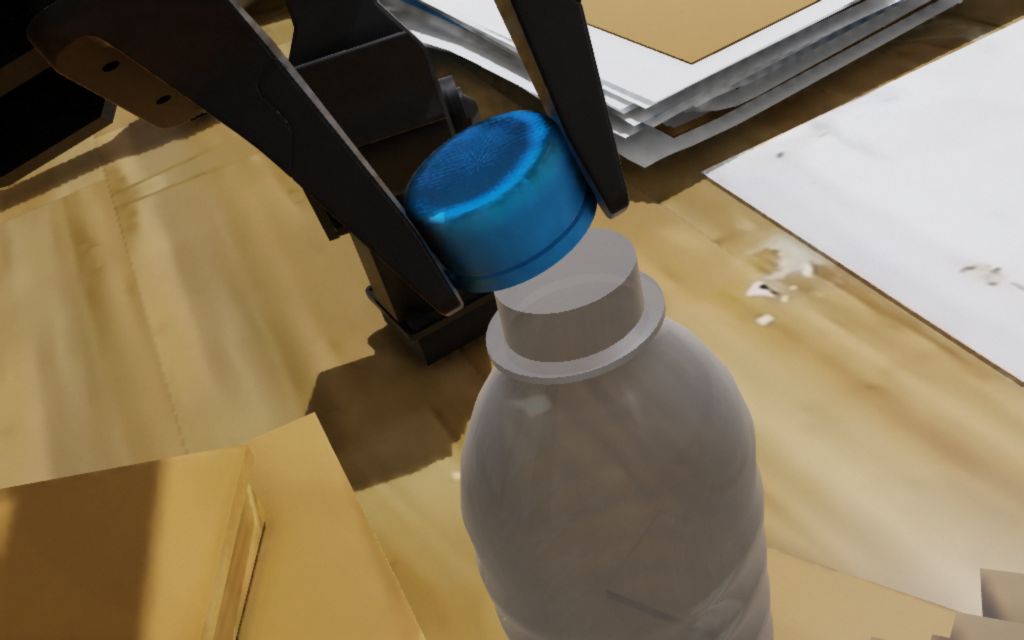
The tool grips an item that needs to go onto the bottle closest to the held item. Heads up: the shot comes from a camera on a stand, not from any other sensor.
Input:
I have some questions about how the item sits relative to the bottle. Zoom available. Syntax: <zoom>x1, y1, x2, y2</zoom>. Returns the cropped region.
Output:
<zoom>350, 70, 690, 410</zoom>
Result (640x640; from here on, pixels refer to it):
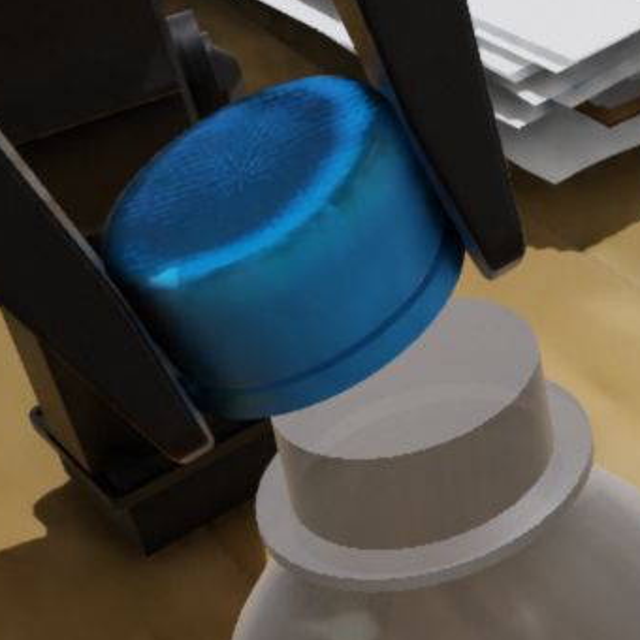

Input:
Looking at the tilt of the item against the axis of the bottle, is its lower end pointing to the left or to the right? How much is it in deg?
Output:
12° right

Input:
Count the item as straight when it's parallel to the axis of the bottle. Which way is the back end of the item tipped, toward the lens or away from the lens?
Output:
Toward the lens

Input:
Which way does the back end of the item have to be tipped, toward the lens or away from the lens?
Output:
Away from the lens

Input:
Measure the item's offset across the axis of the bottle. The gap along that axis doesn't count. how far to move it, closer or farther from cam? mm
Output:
closer, 10 mm

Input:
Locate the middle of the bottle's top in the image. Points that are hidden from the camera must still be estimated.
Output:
(402, 373)

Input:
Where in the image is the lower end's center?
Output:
(314, 302)

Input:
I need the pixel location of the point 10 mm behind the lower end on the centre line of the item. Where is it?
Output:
(268, 225)

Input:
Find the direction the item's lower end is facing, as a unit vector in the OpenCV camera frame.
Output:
[0.45, 0.68, 0.58]

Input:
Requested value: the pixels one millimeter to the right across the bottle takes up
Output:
10.6

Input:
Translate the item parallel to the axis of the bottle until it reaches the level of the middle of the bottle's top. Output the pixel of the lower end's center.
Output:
(325, 337)

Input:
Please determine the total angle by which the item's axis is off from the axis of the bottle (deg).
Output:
12
